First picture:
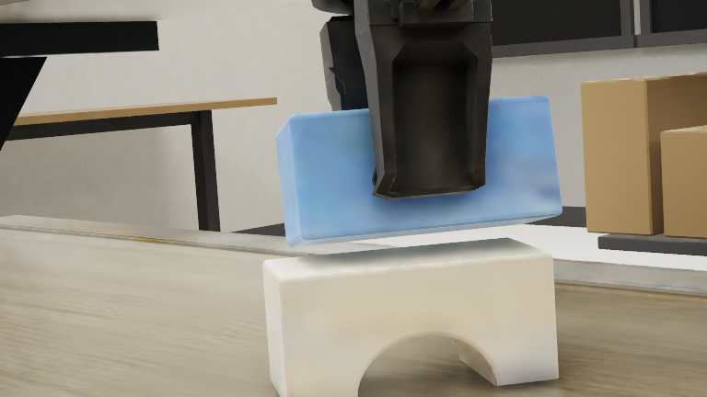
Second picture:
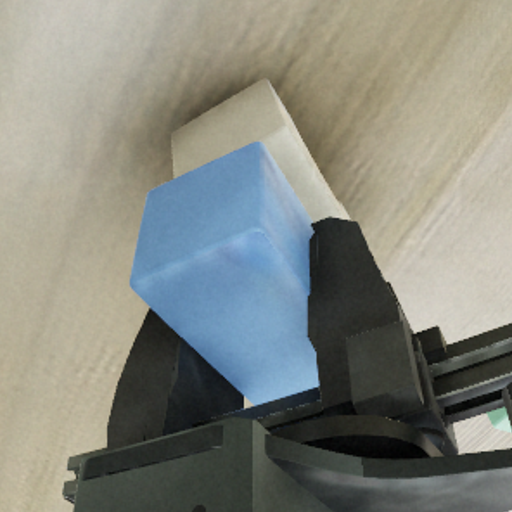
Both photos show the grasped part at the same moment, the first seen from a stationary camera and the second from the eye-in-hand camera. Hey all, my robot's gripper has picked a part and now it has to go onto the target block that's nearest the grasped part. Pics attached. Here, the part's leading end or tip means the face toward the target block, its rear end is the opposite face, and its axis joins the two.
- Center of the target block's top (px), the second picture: (293, 249)
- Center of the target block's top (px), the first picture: (403, 255)
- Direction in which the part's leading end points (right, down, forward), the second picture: [-0.11, -0.72, 0.69]
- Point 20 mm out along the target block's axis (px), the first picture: (398, 168)
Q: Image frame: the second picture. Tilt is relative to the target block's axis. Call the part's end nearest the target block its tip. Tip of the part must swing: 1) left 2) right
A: 1
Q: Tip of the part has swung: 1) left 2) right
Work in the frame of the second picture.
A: 2
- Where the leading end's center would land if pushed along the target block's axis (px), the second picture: (264, 244)
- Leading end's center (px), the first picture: (421, 231)
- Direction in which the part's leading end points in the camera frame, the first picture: [0.11, 0.99, -0.08]
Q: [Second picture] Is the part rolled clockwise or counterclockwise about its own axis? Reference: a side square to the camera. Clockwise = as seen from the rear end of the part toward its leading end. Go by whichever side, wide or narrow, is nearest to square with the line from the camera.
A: Counterclockwise
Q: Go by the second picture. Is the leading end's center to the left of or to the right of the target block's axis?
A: Left
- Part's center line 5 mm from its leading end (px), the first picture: (419, 210)
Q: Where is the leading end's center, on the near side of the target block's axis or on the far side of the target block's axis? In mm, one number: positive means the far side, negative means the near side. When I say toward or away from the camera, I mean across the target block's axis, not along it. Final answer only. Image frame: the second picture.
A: -4.4
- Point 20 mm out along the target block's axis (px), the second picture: (311, 304)
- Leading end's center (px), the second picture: (267, 255)
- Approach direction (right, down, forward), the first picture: [0.06, 0.99, 0.10]
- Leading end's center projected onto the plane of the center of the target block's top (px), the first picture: (422, 250)
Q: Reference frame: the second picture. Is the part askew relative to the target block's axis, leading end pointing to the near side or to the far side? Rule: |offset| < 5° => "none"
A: none
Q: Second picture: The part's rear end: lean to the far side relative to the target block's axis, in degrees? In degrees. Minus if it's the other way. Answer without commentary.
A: 3
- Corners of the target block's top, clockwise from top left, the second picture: (172, 193), (289, 125), (389, 294), (297, 343)
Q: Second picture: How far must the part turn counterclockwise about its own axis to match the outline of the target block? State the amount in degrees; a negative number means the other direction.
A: 0
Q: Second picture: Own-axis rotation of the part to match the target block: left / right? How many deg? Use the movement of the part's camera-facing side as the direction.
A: 0°
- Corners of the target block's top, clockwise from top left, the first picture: (261, 259), (510, 236), (554, 251), (279, 278)
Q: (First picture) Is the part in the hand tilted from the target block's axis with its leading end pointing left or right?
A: Right
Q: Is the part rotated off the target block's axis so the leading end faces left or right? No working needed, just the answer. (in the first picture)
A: Right
